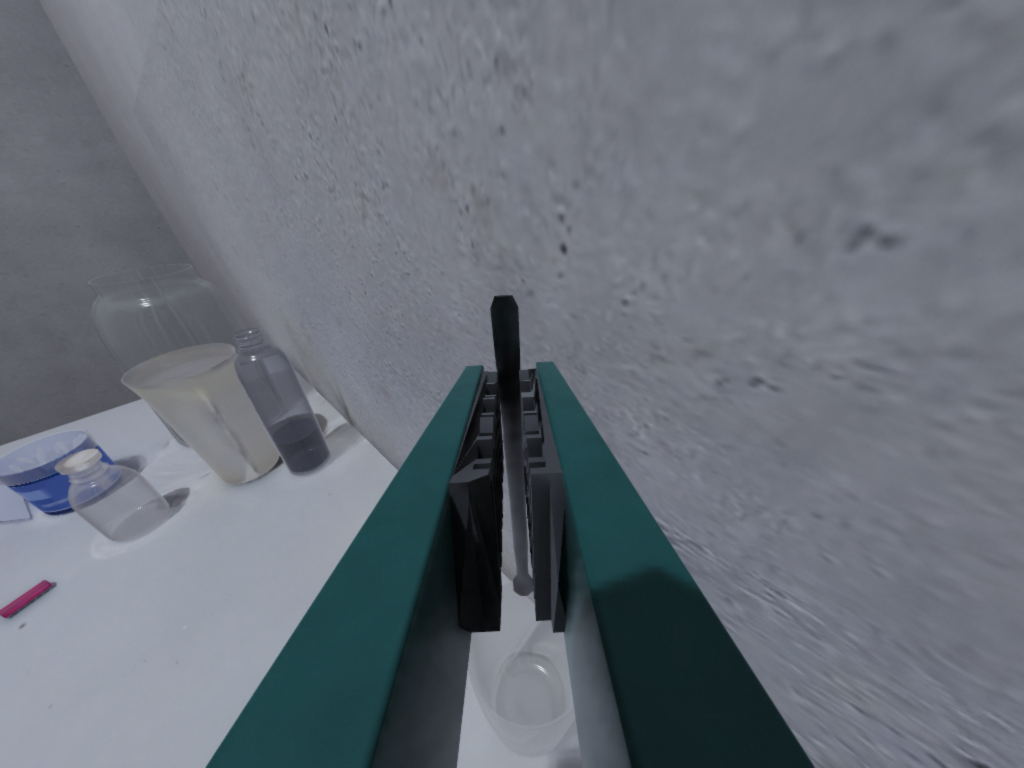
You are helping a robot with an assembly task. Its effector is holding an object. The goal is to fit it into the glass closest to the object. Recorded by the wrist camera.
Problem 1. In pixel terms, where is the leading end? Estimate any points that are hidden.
(524,594)
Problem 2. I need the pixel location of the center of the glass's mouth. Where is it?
(528,642)
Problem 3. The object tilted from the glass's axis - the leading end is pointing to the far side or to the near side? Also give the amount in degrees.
far side, 2°
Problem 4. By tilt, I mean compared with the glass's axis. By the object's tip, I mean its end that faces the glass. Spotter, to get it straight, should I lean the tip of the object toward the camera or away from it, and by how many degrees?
Toward the camera, 2°
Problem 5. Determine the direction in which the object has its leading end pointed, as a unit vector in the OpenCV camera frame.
[0.05, 0.82, 0.57]
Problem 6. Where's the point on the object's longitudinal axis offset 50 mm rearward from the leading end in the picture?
(519,528)
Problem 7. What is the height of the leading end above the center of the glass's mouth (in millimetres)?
64.4 mm
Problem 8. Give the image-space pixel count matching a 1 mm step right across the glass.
1.8
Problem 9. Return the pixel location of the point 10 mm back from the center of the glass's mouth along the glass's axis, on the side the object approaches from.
(527,634)
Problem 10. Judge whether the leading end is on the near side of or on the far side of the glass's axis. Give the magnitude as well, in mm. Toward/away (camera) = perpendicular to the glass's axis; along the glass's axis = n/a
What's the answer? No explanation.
near side, 5.5 mm
